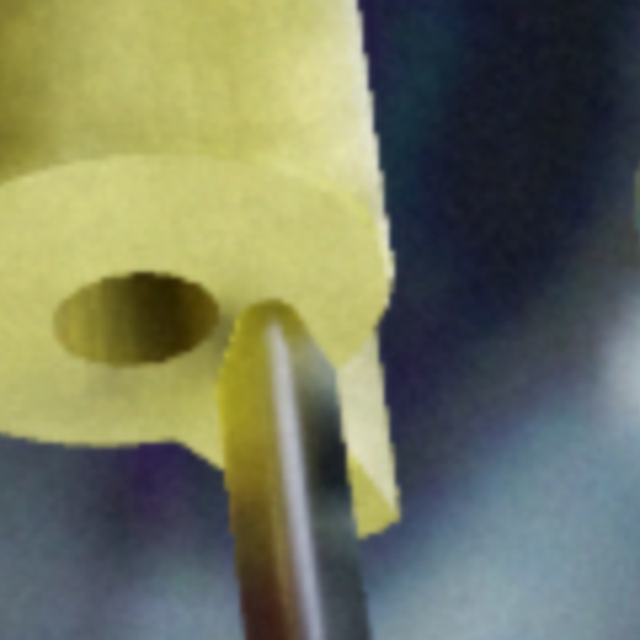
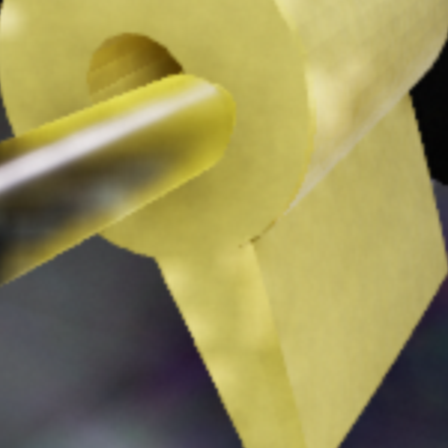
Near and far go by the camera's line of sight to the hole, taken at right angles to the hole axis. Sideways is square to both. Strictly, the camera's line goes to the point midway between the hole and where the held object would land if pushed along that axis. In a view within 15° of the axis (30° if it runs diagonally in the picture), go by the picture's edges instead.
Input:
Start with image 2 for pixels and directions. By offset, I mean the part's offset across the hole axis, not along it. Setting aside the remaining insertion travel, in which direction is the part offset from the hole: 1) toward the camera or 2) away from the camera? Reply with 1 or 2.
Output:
1
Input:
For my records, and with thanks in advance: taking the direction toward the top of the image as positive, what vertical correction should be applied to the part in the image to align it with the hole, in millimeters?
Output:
+4.7 mm
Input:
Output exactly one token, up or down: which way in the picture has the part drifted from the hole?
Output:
down
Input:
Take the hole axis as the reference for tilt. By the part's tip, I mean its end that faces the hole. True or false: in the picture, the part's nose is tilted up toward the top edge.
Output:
False
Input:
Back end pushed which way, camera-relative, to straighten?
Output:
Away from the camera.
